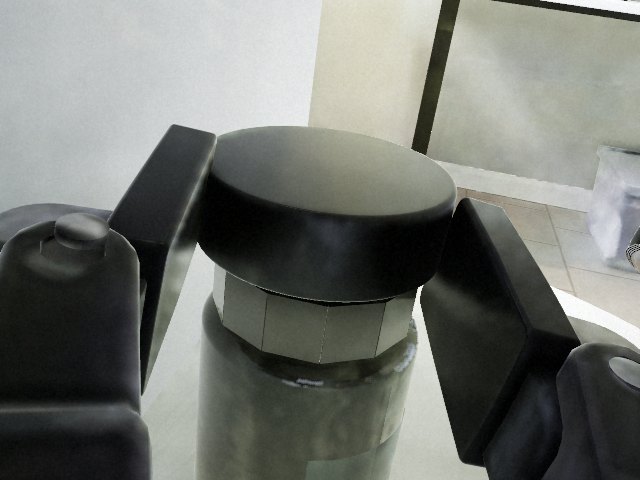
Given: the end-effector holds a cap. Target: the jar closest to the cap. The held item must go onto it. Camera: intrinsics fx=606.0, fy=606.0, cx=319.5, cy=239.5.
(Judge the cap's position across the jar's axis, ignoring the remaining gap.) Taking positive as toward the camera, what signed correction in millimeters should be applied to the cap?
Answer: -2 mm
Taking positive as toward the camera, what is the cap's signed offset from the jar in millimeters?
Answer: +2 mm
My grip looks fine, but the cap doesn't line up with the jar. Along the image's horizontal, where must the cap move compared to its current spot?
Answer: To the right of it.
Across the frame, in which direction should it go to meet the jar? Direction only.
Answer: right
